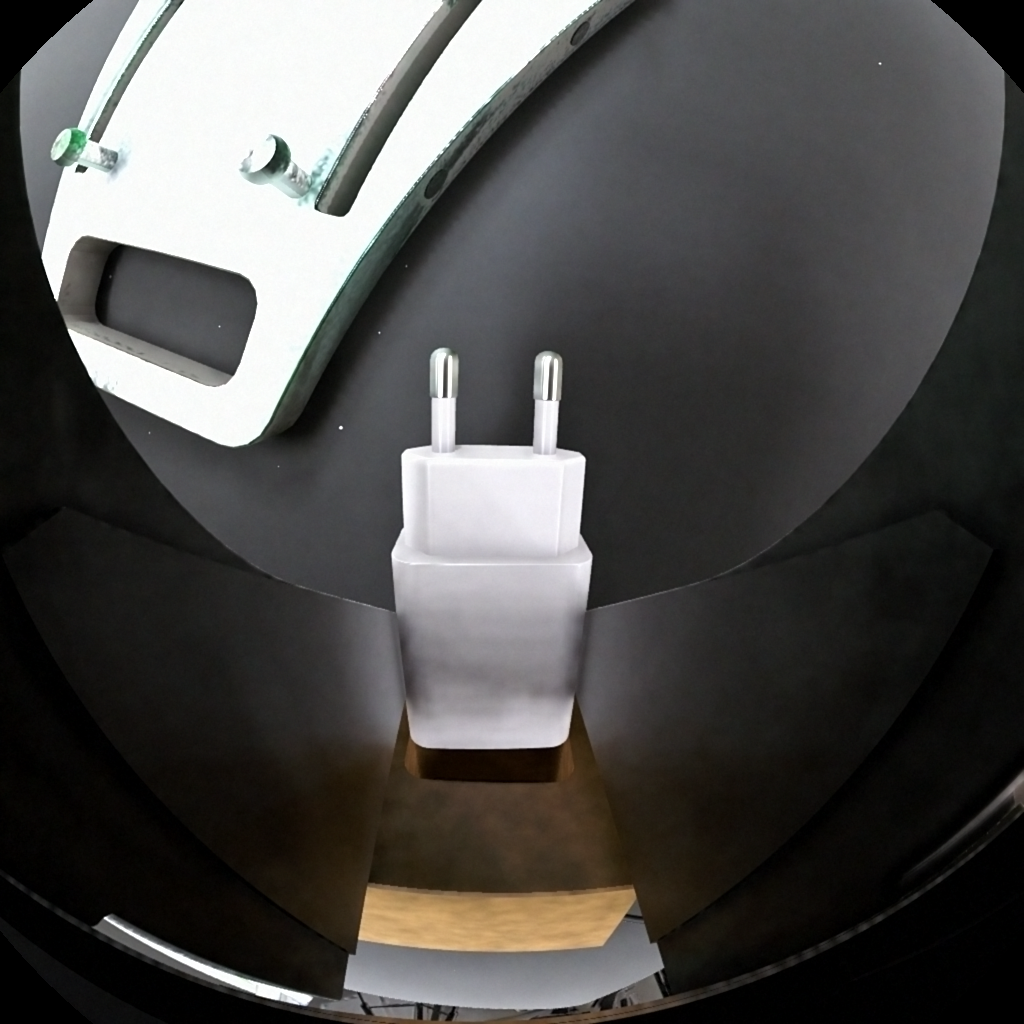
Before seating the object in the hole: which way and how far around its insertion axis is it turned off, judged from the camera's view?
counterclockwise 2.1°
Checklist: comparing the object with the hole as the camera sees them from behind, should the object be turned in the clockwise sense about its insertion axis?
Yes
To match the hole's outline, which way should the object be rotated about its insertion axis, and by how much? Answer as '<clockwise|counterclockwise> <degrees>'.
clockwise 2.1
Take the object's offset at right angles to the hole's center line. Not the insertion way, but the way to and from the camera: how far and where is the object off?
6 mm too far from the camera
